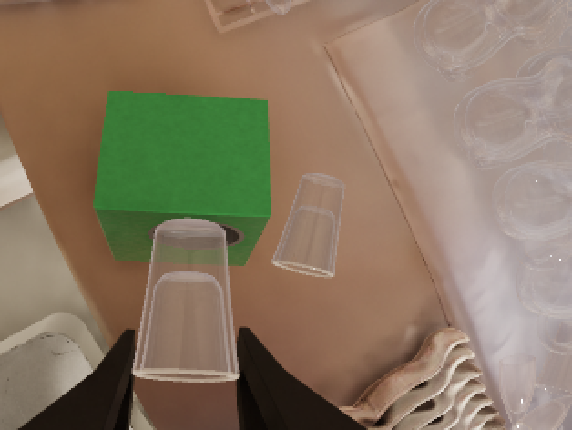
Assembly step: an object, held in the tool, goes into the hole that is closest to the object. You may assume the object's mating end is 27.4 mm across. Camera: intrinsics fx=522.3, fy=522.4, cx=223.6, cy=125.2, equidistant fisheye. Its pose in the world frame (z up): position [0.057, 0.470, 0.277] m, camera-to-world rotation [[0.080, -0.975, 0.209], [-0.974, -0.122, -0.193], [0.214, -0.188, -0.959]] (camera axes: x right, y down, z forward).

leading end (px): x=190, y=230
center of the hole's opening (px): x=196, y=236
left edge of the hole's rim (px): x=153, y=234
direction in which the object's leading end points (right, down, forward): [0.01, -0.84, 0.54]
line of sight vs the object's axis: 69°
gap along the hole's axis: 1.6 mm
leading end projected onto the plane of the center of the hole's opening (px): x=190, y=226
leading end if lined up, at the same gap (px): x=196, y=240
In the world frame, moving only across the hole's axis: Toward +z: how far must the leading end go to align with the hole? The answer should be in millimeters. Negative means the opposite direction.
-10.6
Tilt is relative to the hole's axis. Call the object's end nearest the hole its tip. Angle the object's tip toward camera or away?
toward
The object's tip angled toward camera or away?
away
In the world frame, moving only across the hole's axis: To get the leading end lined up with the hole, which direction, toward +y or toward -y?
-y
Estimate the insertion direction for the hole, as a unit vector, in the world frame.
[0.95, 0.00, -0.31]
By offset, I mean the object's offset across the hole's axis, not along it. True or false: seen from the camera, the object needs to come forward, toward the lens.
False
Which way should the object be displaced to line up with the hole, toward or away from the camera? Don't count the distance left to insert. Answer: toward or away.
away
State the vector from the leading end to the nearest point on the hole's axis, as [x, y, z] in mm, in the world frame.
[-3.4, -4.0, -10.6]
